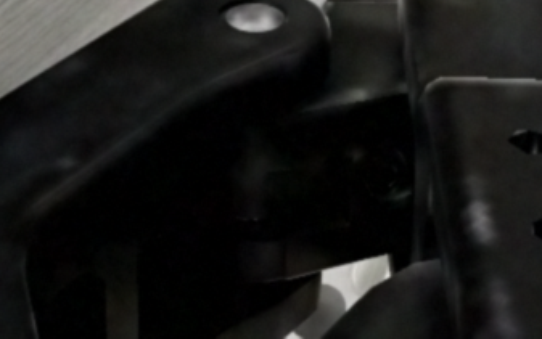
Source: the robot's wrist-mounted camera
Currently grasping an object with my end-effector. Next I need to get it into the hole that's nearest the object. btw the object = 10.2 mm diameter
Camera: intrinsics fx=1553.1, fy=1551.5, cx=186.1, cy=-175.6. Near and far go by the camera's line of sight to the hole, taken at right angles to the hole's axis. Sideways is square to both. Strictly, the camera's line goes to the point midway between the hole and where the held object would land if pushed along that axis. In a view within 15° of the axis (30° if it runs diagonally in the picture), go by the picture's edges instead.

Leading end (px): [373, 277]
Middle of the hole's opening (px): [316, 311]
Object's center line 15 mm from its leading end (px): [380, 260]
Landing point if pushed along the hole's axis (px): [376, 284]
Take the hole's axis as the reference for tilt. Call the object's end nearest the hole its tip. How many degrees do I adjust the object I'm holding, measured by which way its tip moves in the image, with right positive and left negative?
9.4°
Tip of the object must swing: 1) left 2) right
2
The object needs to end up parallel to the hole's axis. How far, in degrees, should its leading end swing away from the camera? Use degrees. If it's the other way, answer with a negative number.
-24.3
